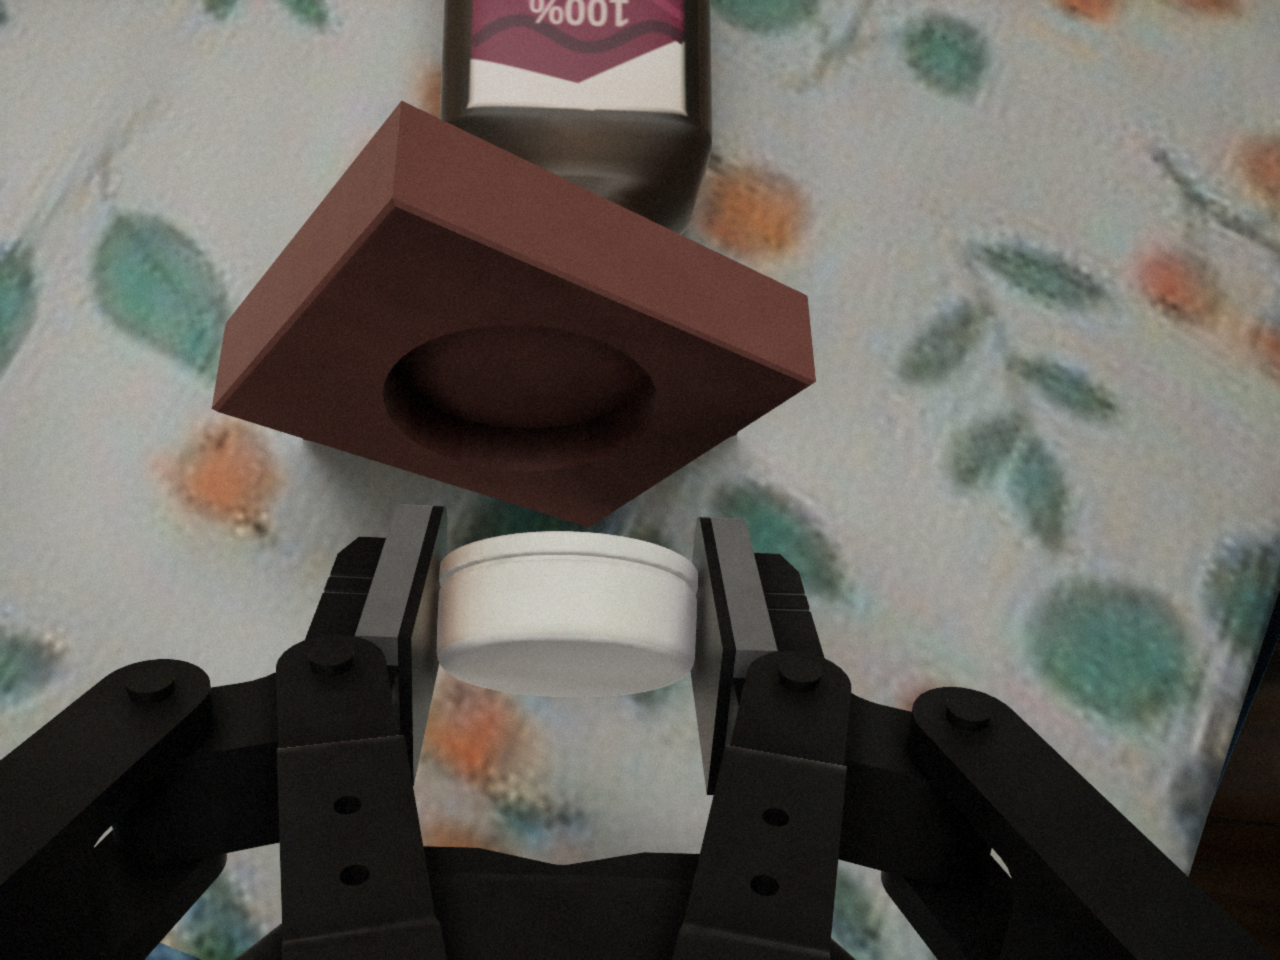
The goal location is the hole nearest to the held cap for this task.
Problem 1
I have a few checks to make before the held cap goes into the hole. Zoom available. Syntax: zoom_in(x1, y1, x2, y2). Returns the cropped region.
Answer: zoom_in(250, 190, 980, 920)
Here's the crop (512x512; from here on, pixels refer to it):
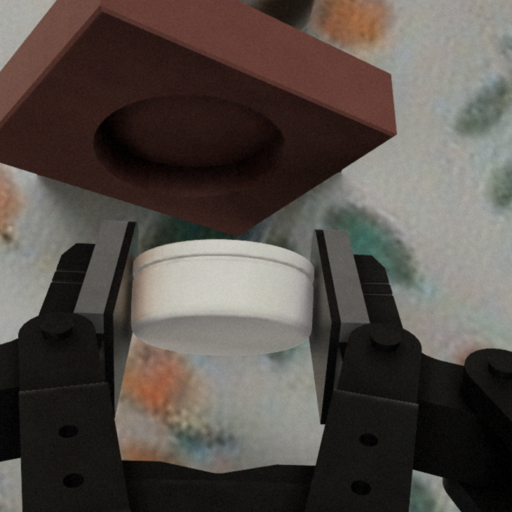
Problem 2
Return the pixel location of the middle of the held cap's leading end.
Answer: [223, 269]
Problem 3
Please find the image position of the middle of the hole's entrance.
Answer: [190, 150]
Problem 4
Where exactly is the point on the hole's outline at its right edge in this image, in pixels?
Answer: [285, 152]
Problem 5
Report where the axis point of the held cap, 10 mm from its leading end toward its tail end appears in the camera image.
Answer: [222, 316]
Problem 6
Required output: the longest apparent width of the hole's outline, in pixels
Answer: 193 px
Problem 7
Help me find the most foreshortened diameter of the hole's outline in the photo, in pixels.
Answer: 102 px
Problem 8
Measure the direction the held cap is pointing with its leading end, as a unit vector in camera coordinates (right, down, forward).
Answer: [0.01, -0.93, 0.38]
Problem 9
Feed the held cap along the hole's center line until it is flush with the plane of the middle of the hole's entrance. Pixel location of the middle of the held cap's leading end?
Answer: [224, 142]
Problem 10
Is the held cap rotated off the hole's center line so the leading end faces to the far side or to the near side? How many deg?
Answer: near side, 6.6°
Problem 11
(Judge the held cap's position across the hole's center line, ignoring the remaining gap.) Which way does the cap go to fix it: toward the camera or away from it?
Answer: Away from the camera, 3.7 mm.
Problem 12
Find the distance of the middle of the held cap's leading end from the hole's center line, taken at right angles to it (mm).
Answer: 8.5 mm
